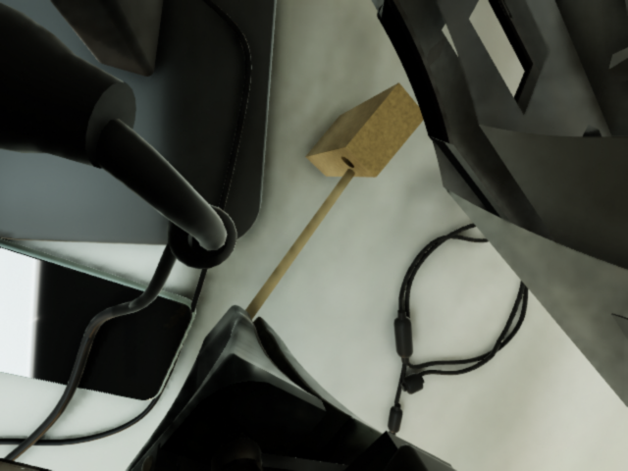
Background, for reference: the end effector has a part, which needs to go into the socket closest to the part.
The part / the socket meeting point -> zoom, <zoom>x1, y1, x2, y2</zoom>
<zoom>290, 130, 390, 230</zoom>
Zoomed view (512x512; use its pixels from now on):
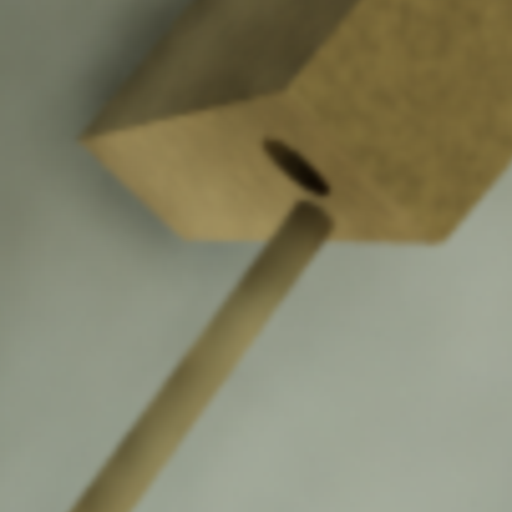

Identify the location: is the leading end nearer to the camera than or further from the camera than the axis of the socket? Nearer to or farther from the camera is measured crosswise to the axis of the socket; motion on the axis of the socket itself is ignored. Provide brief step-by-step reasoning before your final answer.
Leading end at (314, 216), socket at (295, 167)
Gap along the axis ≈ 3.1 mm
Pushed straight in, it lands at (336, 190)
Its miss has a component of 8.6 px nearer to the camera
Scale that way ≈ 2.99 px/mm
Offset = 8.6 / 2.99 = 2.9 mm
Final answer: Nearer

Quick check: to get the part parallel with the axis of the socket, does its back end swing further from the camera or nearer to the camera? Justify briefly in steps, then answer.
If it were straight, the part would be seen about 75° from end-on
It's seen about 65° from end-on
Its back end leans 75 - 65 = 10° nearer to the camera, so its leading end points further from the camera
Final answer: Further

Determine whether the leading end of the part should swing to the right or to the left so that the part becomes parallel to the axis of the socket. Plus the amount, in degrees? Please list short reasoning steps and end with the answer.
Leading end at (314, 216)
30 mm back along its center line: (130, 470)
If it were straight, that would be at (108, 464)
The difference has a component of 20.1 px to the right
At about 11.03 px/mm, that's 20.1 / 11.03 = 1.8 mm
Its back end leans asin(1.8 / 30) = 3° that way, so its leading end points to the left
Final answer: Right, 3°

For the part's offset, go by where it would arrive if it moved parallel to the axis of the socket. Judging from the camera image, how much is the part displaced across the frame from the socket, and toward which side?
4.3 mm toward the right
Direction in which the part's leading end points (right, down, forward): [0.57, -0.80, 0.19]
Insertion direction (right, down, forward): [0.64, -0.77, 0.02]
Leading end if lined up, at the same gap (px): (274, 192)
